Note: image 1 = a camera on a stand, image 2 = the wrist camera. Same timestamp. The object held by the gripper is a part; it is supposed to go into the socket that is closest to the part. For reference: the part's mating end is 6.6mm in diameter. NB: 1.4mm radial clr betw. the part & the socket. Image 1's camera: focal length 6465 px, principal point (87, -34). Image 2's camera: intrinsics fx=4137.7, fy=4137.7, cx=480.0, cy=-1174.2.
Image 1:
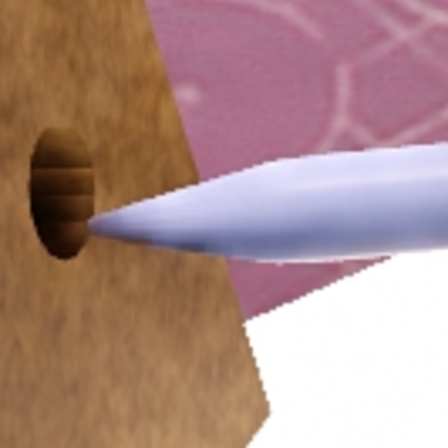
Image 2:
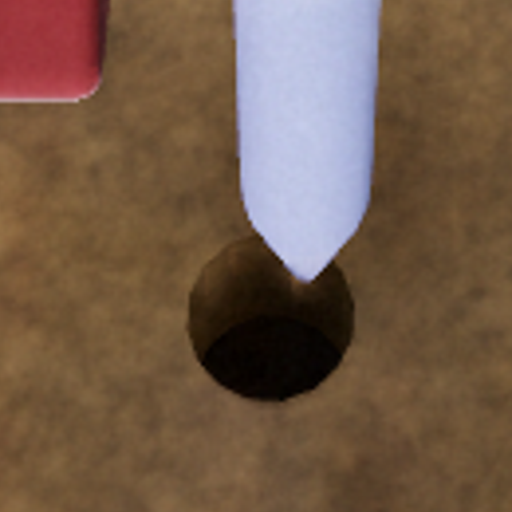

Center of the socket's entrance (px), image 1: (62, 190)
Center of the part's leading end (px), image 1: (93, 228)
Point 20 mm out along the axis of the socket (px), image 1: (326, 179)
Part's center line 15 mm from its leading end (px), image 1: (288, 211)
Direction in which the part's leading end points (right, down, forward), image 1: [-0.86, 0.10, 0.50]
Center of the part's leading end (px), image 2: (305, 266)
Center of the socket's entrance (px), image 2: (270, 316)
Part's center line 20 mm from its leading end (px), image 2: (306, 154)
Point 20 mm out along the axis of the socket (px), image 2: (269, 187)
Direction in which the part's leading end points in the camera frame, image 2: [-0.04, 0.58, 0.81]
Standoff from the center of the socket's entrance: 2.6 mm
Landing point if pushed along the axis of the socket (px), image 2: (305, 282)
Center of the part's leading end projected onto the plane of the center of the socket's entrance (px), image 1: (59, 229)

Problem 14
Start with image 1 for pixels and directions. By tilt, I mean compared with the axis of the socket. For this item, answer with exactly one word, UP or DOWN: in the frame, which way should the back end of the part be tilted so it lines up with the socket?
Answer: DOWN

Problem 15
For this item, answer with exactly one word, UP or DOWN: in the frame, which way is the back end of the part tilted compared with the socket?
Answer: UP

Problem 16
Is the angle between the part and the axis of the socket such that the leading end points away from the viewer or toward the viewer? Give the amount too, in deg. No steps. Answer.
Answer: 2° away

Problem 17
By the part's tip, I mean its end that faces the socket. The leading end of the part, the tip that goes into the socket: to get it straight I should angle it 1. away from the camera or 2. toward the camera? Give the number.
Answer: 2

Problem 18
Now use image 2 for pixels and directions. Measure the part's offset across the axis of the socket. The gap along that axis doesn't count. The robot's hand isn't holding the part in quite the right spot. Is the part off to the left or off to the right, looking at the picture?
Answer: It's off to the right.

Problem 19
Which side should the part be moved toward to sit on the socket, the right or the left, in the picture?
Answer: left

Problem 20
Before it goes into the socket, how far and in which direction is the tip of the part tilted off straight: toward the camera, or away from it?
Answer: 3° away from the camera

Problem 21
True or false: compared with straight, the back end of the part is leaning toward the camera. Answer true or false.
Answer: true
